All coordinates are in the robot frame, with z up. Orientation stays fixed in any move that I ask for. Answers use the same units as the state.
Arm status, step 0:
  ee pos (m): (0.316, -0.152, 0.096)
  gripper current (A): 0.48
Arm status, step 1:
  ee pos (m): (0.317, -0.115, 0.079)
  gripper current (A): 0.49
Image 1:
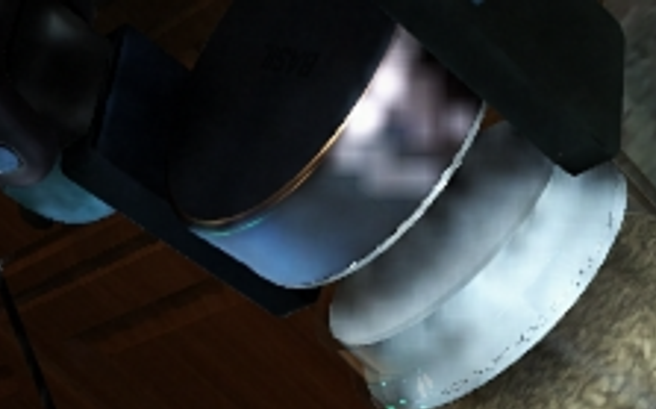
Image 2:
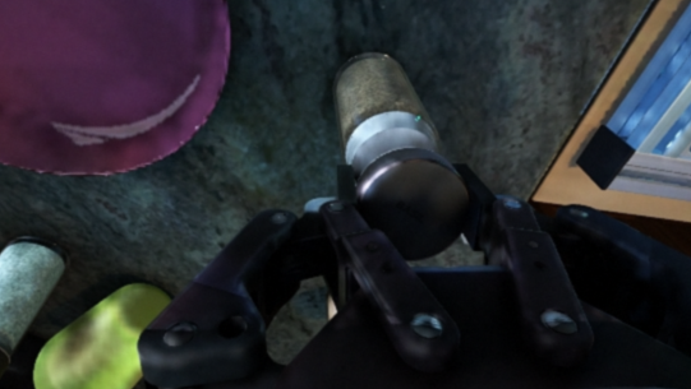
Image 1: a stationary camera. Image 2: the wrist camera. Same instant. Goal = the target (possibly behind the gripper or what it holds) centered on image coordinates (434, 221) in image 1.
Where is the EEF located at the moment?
(0.317, -0.115, 0.079)
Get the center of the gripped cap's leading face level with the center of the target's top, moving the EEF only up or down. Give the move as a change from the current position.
(0.000, 0.000, -0.011)
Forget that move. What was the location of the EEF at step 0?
(0.316, -0.152, 0.096)
